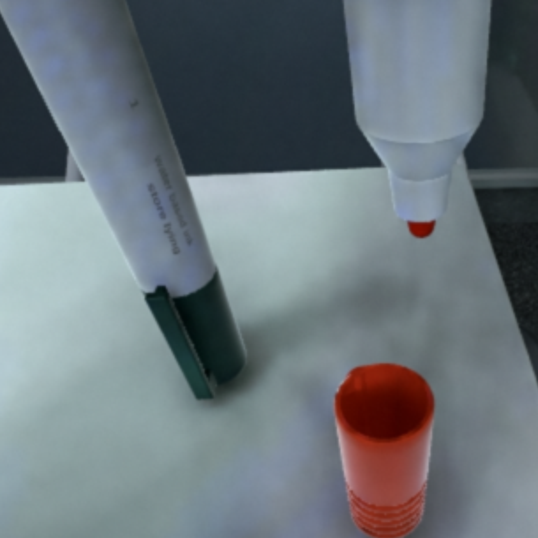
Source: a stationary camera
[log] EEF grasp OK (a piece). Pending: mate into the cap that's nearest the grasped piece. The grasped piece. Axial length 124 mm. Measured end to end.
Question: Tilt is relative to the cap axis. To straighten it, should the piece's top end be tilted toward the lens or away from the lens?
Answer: Toward the lens, 5 degrees.

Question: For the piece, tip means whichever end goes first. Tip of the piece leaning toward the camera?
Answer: Yes

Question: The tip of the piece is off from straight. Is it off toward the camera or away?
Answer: toward

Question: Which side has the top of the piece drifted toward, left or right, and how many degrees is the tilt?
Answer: Left, 3°

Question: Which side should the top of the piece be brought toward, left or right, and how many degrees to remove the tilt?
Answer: Right, 3°

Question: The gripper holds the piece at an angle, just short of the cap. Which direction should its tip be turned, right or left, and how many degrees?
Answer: Left, 3 degrees

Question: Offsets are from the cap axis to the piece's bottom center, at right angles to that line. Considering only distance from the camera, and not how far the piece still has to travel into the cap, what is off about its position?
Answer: It is too far from the camera

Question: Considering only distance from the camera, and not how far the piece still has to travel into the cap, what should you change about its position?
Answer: Move it closer to the camera

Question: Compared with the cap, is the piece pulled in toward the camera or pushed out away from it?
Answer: Pushed out

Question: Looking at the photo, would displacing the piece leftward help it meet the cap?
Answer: Yes

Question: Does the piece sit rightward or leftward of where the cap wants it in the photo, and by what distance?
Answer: Rightward, 5.1 mm
